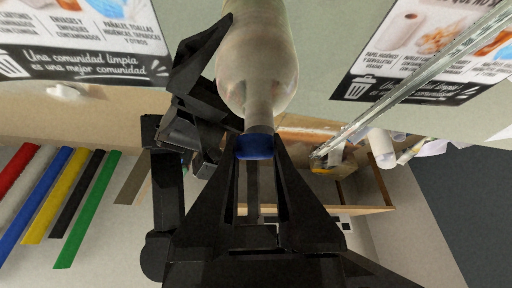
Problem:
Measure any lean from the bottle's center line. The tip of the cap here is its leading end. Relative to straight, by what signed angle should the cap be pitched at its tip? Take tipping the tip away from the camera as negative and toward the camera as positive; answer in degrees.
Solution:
-16°
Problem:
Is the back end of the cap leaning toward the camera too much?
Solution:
No
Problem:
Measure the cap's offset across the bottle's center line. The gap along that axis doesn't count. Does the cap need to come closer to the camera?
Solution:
No.
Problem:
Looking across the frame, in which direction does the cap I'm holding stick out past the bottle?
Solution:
To the left.
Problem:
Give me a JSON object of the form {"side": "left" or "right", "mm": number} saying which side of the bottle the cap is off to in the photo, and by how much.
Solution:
{"side": "left", "mm": 4}
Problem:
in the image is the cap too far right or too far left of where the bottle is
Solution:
too far left
